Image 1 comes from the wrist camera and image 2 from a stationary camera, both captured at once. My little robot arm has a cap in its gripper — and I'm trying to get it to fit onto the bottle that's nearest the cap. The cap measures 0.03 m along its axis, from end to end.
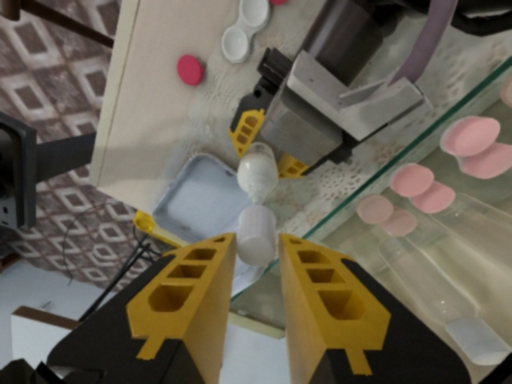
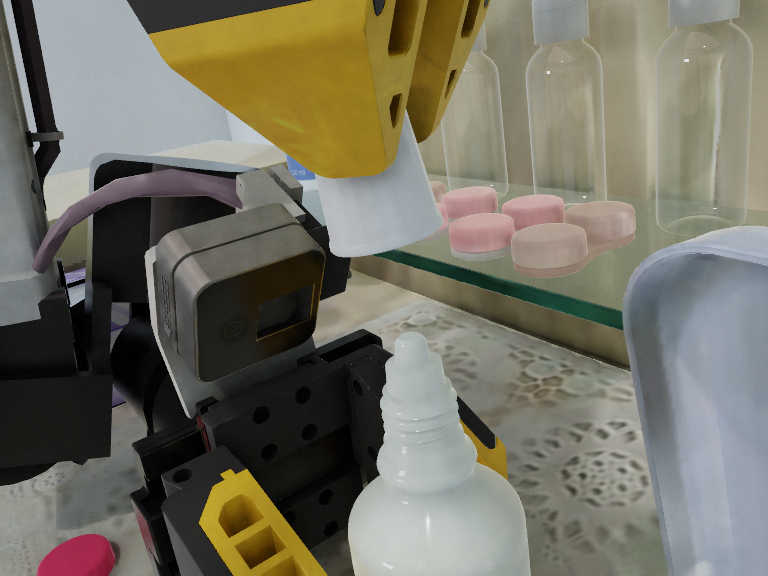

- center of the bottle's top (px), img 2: [409, 336]
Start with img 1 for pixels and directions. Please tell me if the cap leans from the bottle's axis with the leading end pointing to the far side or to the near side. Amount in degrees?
far side, 7°
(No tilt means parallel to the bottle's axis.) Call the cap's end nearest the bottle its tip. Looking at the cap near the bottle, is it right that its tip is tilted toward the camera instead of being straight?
No
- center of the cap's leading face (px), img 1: [257, 220]
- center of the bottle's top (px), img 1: [257, 203]
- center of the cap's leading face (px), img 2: [387, 236]
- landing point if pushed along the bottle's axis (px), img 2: [402, 335]
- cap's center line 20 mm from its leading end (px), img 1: [256, 239]
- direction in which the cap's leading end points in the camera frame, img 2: [0.26, 0.92, 0.30]
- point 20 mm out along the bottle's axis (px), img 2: [396, 251]
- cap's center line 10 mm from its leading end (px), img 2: [374, 191]
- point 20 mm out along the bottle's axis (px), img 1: [256, 219]
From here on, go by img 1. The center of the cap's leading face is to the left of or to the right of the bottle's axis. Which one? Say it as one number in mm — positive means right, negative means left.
0
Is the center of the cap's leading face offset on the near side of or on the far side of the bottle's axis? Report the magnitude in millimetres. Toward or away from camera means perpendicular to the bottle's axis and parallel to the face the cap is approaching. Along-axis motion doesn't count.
near side, 2 mm
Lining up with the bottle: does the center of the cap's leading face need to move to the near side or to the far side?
far side
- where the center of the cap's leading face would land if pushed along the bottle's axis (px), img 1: [257, 201]
